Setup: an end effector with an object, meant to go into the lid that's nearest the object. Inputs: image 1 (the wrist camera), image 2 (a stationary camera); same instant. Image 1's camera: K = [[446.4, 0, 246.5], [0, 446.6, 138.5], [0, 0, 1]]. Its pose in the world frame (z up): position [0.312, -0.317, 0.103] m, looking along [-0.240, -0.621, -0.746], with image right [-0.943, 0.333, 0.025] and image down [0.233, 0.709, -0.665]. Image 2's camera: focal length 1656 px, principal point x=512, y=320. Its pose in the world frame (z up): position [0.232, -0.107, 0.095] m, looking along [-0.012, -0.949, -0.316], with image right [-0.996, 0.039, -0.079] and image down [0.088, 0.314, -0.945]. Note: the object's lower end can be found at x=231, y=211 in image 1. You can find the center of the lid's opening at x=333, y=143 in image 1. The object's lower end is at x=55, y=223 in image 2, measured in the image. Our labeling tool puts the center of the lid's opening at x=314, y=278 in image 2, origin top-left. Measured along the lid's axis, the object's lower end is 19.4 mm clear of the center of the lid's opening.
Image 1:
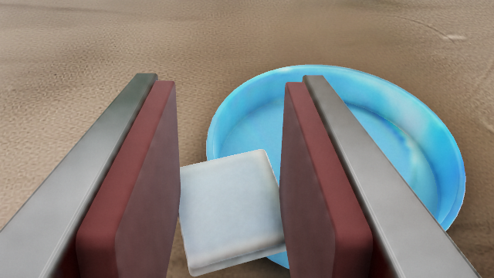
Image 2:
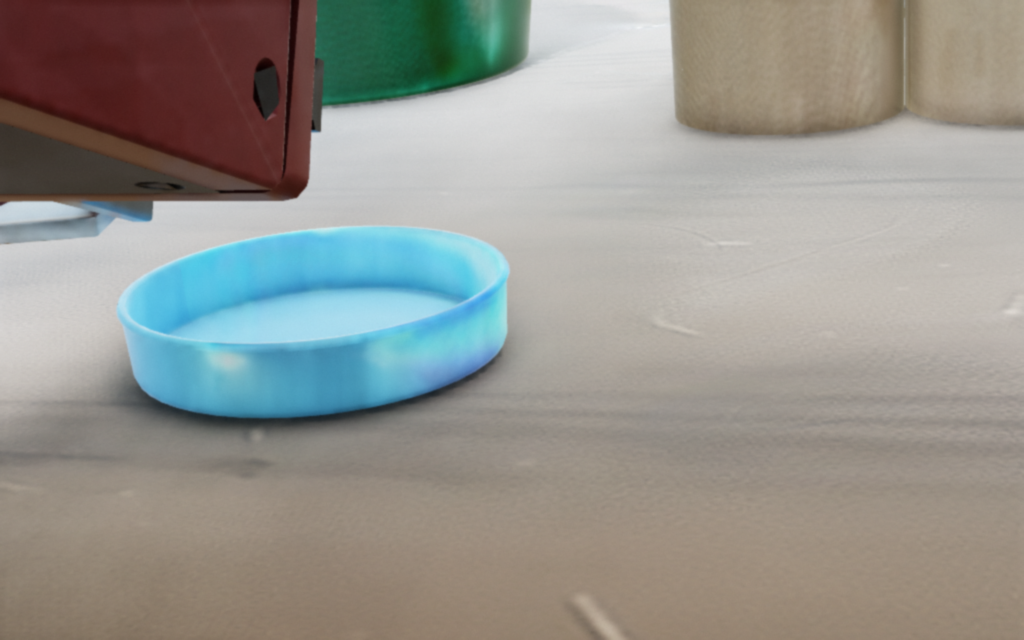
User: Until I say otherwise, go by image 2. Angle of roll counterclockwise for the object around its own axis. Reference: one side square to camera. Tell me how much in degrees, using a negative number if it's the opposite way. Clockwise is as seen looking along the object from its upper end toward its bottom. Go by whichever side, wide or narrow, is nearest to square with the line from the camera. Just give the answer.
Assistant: -19

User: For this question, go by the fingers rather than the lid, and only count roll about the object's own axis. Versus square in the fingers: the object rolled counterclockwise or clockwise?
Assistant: counterclockwise

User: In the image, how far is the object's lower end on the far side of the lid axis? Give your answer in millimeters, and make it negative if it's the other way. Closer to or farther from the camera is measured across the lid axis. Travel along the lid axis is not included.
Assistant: -16.2

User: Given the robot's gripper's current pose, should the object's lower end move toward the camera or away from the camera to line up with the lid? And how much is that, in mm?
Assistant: 16.2 mm away

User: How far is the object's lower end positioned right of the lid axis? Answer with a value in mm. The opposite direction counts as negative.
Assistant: -39.9

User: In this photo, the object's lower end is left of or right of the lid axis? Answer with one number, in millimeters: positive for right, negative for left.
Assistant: -39.9
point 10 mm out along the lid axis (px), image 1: x=340, y=117
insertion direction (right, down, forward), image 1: [-0.03, 0.67, 0.75]
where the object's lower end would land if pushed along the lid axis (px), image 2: x=76, y=340
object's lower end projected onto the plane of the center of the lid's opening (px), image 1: x=231, y=259
